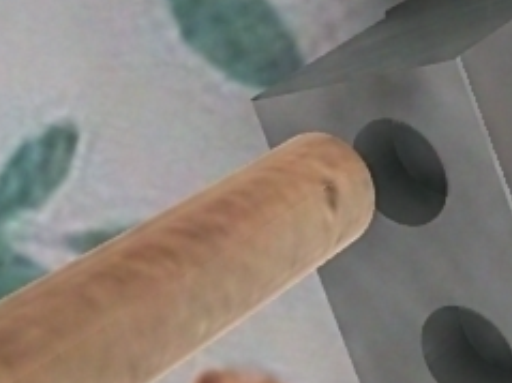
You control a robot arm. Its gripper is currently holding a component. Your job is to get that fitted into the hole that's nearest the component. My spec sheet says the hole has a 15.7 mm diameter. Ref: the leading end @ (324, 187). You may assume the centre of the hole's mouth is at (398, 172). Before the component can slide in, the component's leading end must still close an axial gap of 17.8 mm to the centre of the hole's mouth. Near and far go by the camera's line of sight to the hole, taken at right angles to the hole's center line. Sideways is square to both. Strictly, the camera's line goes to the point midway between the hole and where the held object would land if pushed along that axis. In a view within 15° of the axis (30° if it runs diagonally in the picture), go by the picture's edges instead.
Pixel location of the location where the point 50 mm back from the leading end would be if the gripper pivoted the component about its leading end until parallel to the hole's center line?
(55, 375)
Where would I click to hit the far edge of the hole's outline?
(364, 196)
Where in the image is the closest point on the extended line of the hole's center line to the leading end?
(322, 227)
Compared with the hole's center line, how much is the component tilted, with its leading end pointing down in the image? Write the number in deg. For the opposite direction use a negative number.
+1
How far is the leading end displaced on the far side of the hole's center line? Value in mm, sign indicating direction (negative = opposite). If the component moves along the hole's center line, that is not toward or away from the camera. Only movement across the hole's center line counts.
-4
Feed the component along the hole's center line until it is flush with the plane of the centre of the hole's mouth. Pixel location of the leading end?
(401, 134)
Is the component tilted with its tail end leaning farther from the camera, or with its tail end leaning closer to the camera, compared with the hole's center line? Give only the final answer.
Closer
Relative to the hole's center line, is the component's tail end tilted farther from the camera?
No
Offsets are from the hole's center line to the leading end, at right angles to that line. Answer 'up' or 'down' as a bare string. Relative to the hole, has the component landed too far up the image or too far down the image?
up
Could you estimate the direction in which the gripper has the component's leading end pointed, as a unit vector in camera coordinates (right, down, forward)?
[0.44, -0.17, 0.88]
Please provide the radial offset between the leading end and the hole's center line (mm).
6 mm
